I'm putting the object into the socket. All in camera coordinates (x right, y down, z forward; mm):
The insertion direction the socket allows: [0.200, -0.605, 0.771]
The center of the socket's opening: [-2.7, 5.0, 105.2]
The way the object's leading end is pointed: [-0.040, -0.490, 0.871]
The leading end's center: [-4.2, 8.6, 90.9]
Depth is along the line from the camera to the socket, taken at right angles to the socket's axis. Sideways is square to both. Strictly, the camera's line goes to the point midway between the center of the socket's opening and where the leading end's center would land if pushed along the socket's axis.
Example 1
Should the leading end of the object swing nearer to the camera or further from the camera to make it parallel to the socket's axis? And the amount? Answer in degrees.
Nearer, 12°

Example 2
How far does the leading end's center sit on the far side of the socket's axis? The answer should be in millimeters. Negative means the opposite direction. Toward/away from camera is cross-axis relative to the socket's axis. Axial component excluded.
-6.0

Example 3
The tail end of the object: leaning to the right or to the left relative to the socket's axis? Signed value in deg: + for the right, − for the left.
11
